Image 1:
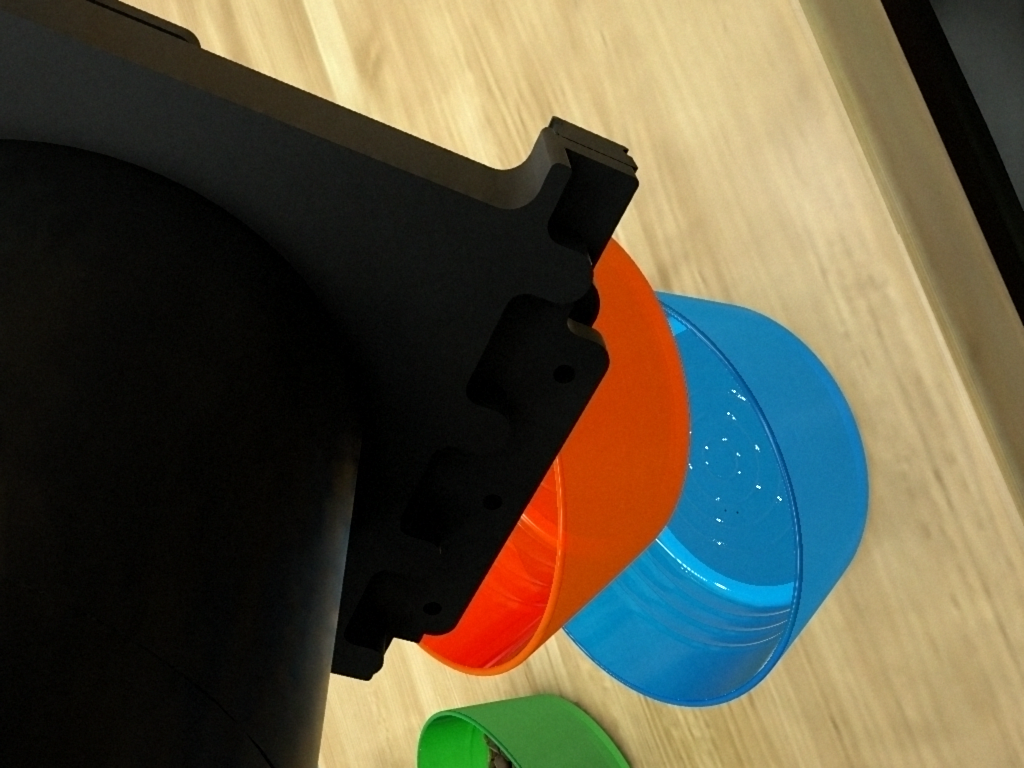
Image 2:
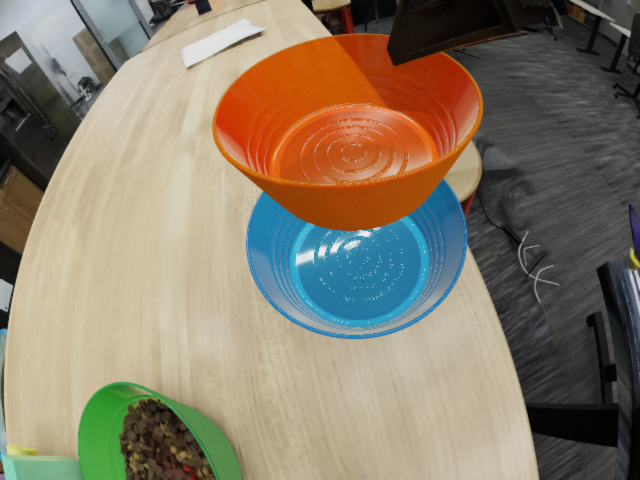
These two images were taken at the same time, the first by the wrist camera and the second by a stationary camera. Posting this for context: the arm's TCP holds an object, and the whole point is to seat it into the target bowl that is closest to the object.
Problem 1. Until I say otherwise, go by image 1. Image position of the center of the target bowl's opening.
(616, 497)
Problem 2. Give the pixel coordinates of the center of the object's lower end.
(559, 387)
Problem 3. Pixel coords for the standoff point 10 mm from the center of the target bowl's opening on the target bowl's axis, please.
(590, 507)
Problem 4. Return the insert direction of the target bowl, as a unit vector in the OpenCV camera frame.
[0.80, -0.21, 0.57]
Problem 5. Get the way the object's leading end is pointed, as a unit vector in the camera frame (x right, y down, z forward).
[0.80, -0.22, 0.56]
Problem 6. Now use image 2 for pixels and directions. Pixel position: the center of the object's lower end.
(353, 156)
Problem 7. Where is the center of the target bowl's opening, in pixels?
(354, 221)
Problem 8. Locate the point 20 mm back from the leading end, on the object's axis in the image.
(349, 129)
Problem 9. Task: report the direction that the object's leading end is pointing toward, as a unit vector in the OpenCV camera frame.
[0.17, 0.46, 0.87]
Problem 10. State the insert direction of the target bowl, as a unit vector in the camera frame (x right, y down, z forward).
[0.16, 0.47, 0.87]
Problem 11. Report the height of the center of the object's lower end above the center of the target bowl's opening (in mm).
13.0
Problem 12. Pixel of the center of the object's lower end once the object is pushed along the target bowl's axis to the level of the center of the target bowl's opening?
(354, 172)
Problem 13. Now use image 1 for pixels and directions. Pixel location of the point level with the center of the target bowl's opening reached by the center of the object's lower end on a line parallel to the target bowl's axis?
(596, 377)
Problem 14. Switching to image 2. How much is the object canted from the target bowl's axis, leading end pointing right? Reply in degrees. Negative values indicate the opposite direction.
0.5
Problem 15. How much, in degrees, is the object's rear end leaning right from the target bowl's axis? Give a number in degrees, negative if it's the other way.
-0.5
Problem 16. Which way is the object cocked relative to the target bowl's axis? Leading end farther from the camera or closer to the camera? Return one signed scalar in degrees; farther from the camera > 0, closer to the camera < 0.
0.6
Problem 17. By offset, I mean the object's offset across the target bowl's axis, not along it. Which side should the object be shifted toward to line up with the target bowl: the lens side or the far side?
the lens side
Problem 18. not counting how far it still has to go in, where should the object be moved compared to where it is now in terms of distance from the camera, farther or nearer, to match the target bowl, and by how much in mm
nearer, 34.2 mm
